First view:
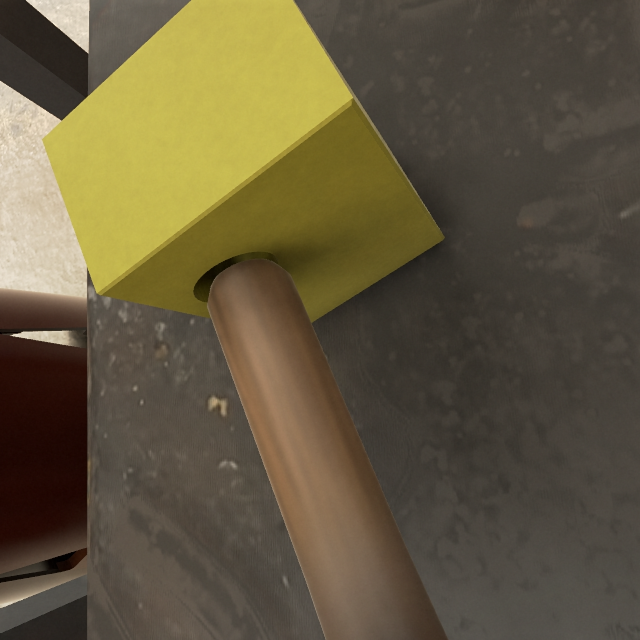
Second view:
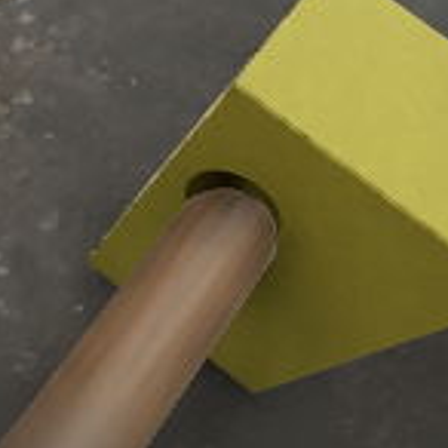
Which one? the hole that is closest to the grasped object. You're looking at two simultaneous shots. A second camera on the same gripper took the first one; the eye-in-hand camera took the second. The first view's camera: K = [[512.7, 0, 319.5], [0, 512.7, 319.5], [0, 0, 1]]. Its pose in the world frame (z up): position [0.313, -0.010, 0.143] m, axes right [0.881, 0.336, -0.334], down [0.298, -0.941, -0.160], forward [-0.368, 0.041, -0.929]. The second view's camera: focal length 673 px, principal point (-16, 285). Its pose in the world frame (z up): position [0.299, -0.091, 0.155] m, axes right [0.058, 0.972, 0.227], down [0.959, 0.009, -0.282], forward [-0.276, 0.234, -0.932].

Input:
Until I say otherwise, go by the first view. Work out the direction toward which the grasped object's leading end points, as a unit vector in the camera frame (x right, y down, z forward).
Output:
[-0.37, -0.85, 0.37]
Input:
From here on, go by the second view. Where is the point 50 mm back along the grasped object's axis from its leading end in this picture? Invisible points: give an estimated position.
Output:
(120, 379)
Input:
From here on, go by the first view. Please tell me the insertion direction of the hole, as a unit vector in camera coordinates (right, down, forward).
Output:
[-0.43, -0.85, 0.30]
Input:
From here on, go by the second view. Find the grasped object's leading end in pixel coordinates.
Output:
(237, 218)
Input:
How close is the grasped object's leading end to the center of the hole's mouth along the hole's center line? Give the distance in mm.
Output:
1 mm
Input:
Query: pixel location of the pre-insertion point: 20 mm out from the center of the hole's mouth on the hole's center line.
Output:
(186, 271)
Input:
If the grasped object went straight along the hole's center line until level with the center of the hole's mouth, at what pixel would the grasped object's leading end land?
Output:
(239, 214)
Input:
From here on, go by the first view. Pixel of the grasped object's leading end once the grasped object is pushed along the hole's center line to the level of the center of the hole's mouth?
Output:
(242, 273)
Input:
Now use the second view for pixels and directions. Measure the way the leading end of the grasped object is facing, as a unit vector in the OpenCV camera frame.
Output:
[0.61, -0.66, 0.44]
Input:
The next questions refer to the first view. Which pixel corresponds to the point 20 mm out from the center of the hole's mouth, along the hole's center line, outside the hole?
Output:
(268, 347)
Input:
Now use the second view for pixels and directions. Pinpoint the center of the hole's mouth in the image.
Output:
(231, 209)
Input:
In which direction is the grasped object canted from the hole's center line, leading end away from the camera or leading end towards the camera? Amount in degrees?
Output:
away, 5°
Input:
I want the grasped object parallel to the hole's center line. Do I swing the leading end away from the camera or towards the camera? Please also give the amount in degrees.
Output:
towards, 5°
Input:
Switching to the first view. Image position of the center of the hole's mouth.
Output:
(236, 278)
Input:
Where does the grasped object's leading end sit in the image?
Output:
(244, 277)
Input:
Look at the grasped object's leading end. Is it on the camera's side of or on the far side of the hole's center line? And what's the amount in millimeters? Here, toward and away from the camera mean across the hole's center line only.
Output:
camera's side, 1 mm
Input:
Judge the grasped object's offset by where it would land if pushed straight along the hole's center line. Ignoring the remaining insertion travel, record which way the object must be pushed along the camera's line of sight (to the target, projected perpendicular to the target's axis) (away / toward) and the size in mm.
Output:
Away, 1 mm
